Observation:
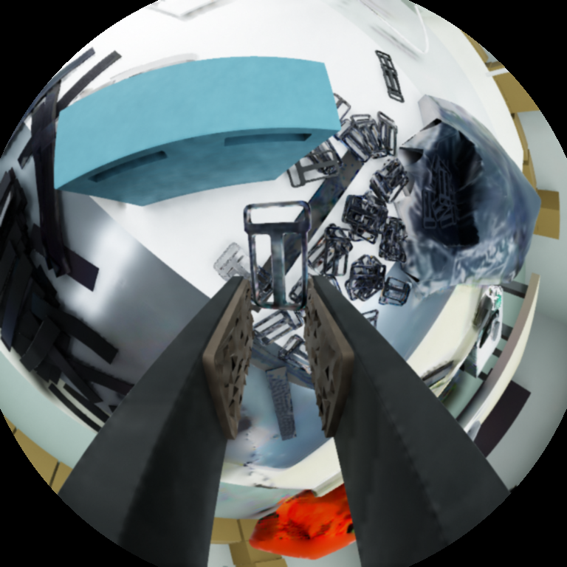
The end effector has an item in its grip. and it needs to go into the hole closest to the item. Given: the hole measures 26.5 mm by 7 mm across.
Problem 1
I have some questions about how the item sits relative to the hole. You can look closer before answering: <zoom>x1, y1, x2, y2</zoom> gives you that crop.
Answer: <zoom>110, 110, 380, 380</zoom>
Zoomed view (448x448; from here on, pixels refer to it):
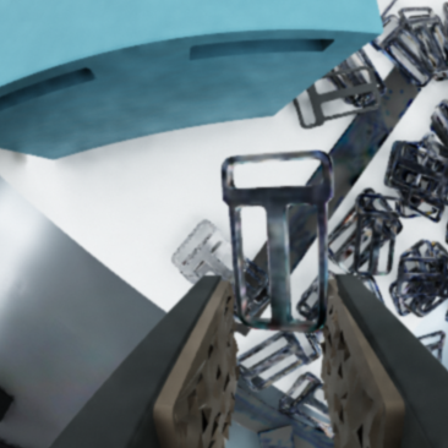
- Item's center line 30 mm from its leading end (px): [281, 303]
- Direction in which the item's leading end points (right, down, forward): [-0.04, -0.95, -0.29]
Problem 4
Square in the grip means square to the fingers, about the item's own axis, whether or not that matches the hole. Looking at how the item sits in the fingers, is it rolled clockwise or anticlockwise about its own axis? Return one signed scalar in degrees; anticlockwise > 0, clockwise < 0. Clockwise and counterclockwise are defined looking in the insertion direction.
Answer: +16
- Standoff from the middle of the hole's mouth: 20.5 mm
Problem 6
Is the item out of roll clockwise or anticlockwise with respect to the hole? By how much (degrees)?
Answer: Anticlockwise, 31°
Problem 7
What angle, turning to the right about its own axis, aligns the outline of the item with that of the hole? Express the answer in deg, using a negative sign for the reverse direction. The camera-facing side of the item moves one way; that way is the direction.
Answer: +31
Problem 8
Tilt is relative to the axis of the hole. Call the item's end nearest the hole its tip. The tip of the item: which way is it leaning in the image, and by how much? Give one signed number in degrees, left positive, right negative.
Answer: -6°
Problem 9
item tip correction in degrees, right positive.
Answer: -6
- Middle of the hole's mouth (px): [262, 46]
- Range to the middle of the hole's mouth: 7.0 cm
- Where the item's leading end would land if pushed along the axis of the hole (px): [259, 52]
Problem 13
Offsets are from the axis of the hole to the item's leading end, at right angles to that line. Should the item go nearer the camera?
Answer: Yes
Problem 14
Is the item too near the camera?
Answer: No
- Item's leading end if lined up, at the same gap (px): [278, 150]
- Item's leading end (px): [274, 152]
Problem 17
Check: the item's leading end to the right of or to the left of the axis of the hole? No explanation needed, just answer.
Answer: Left
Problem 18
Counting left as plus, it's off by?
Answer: 0.8 mm
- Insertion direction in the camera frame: [-0.14, -0.94, -0.30]
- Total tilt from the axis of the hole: 6°
